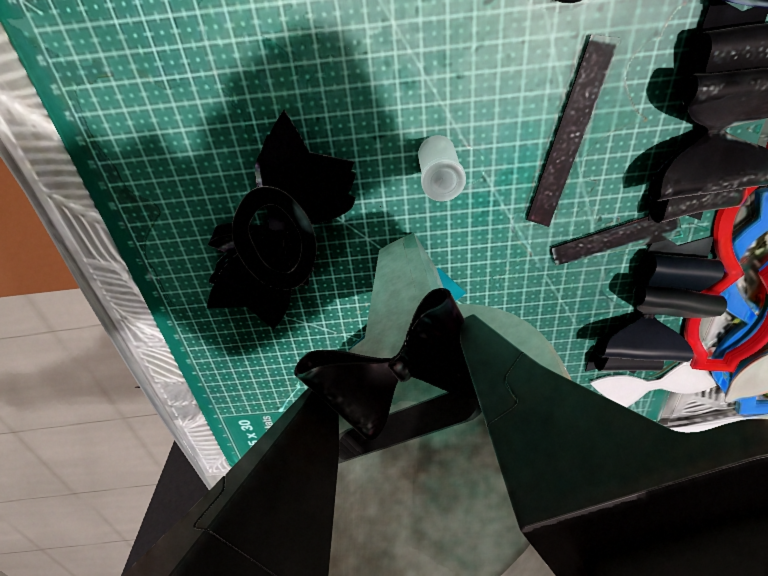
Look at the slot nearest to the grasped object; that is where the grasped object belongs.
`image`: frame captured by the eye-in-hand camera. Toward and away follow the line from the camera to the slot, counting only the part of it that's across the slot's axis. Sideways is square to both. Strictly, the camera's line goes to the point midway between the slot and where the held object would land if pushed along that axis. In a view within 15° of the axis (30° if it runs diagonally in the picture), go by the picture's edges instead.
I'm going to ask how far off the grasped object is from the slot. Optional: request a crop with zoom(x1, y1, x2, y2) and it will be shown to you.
zoom(240, 170, 580, 510)
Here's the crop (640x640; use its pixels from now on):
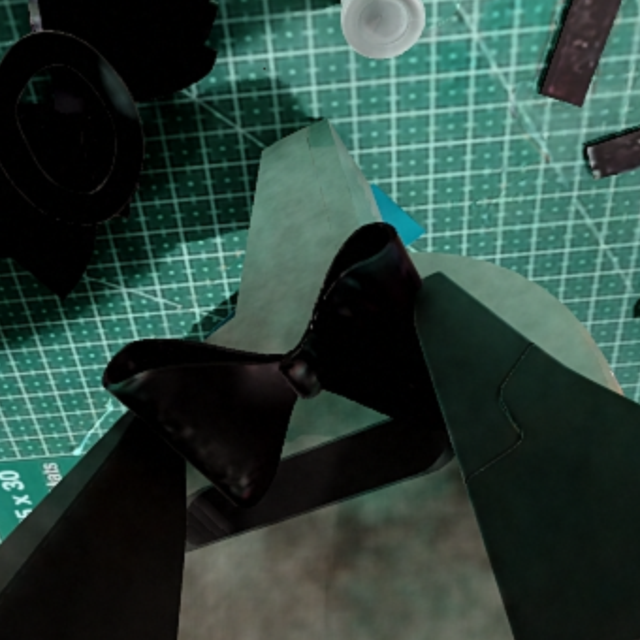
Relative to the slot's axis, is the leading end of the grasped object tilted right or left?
Left
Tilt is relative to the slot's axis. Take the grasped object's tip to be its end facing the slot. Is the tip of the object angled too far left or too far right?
Too far left
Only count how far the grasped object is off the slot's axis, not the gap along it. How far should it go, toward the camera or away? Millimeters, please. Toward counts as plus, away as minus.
-5.0 mm
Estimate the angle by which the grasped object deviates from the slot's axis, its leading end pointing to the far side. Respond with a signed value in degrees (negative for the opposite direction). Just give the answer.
-3
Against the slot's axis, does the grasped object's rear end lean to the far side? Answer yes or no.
Yes
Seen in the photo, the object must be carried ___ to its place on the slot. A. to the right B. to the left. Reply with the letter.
B
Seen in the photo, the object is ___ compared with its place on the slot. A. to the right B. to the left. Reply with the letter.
A
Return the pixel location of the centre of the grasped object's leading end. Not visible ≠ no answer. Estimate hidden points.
(352, 451)
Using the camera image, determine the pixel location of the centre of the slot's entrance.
(307, 480)
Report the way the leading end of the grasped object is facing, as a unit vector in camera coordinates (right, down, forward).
[0.50, 0.72, 0.47]
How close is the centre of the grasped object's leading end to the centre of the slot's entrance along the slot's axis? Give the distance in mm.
3.1 mm
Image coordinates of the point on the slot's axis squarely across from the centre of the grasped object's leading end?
(298, 470)
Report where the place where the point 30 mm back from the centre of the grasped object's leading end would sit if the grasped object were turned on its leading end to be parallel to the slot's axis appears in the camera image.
(252, 333)
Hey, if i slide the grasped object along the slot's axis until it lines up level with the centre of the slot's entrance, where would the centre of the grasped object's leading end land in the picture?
(361, 462)
